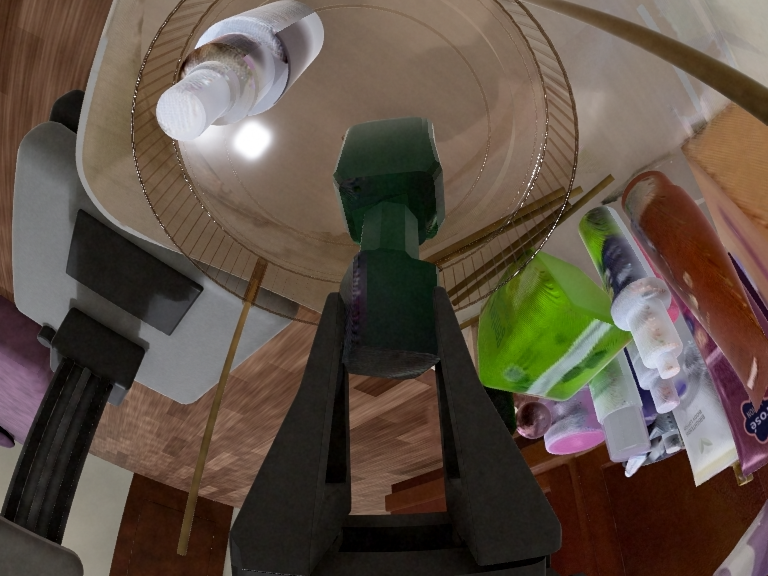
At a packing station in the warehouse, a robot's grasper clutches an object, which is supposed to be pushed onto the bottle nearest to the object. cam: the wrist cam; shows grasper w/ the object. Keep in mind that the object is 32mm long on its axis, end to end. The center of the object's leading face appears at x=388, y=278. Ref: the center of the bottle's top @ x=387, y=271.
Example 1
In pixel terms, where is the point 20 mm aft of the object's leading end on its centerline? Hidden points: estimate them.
x=387, y=330
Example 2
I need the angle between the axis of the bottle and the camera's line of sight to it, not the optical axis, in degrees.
44°
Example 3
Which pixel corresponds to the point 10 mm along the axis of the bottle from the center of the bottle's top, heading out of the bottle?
x=386, y=291
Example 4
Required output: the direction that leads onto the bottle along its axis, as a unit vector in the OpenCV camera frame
[0.03, -0.72, 0.69]
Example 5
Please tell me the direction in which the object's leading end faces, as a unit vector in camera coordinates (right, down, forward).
[0.01, -0.85, 0.52]
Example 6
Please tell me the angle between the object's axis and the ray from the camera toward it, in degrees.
57°
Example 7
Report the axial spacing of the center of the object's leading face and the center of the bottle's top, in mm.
7 mm
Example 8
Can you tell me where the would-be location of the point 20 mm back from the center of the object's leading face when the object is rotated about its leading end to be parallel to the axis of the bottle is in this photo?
x=386, y=323
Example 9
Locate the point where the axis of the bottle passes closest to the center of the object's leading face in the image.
x=387, y=284
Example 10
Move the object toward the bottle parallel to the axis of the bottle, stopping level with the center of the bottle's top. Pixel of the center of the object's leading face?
x=388, y=266
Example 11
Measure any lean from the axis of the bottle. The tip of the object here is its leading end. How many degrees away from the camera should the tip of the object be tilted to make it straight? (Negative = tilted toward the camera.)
12°
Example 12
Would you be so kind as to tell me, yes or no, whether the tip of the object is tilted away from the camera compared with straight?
No
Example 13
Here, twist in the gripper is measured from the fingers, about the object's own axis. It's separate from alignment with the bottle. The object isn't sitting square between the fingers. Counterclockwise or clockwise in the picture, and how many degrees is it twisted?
Clockwise, 23°
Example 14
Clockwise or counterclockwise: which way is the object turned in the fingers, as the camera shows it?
clockwise
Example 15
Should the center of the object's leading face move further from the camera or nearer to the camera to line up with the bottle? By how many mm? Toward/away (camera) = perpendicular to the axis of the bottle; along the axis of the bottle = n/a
Further, 3 mm
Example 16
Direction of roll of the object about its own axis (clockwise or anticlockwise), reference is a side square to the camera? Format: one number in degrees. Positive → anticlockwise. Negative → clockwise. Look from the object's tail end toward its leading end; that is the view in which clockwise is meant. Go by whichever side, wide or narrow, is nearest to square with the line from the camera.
-20
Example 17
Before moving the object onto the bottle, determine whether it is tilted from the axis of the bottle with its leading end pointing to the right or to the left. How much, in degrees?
Left, 2°
